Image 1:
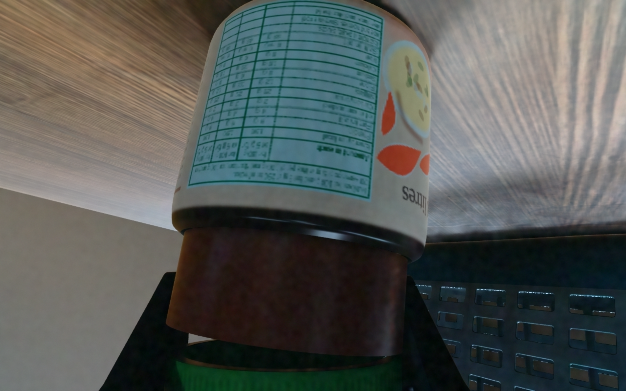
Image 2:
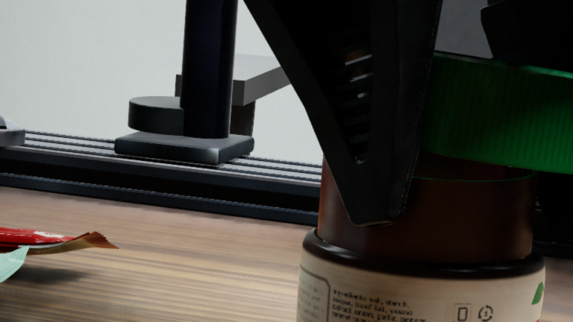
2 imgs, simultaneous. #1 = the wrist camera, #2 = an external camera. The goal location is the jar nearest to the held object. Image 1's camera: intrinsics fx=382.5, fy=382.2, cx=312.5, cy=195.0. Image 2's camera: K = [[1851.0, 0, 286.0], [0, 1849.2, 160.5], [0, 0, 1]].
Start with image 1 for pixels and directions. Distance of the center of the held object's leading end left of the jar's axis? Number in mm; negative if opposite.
-0.8
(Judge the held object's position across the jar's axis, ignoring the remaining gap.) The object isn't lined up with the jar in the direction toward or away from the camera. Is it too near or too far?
Too far
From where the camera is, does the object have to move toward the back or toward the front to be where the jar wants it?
front
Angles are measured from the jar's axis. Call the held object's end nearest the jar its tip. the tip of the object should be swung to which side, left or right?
right
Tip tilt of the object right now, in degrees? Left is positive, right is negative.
+6.3°
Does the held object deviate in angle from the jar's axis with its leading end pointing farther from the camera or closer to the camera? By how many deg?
0.6° closer
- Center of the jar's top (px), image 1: (285, 333)
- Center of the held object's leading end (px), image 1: (286, 348)
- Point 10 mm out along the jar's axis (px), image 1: (279, 375)
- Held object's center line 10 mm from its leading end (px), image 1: (285, 384)
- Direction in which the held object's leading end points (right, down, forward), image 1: [0.01, -0.97, 0.24]
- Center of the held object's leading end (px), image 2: (480, 152)
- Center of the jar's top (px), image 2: (430, 162)
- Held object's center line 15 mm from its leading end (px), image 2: (490, 96)
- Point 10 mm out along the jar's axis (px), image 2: (433, 126)
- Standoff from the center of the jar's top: 5.9 mm
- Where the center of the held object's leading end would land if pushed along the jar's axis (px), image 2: (478, 174)
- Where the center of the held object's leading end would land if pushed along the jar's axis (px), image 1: (289, 327)
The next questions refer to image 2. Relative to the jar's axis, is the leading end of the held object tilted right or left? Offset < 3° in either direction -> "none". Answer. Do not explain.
Left
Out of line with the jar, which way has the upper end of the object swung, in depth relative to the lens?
Away from the lens
